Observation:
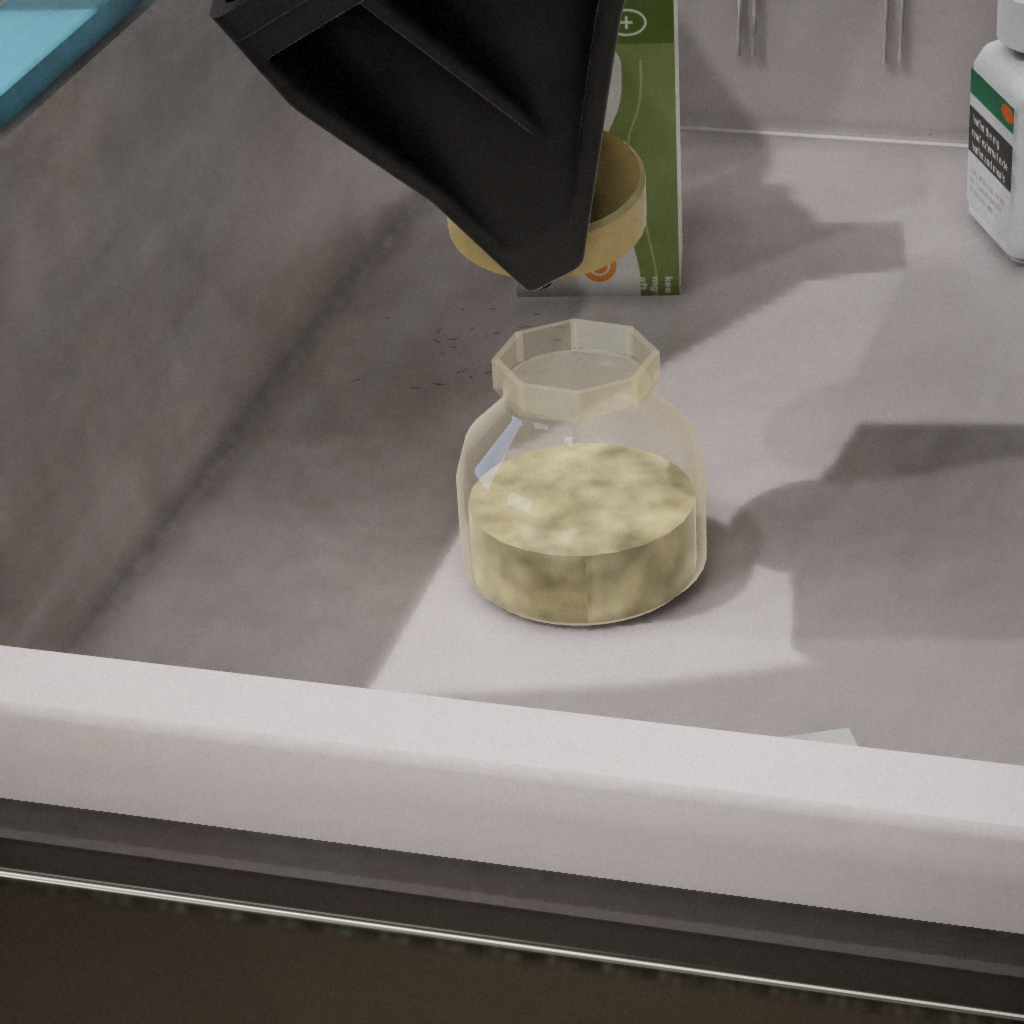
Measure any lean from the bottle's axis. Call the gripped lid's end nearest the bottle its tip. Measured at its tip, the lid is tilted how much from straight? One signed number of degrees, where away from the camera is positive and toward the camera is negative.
+12°

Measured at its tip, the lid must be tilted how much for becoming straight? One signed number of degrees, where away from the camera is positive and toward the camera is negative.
-12°

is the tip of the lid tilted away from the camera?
yes

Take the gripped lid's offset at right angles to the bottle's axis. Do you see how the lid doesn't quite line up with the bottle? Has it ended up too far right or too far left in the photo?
It's ended up too far left.

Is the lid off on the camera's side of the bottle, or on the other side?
the other side

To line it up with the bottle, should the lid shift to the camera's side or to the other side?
the camera's side
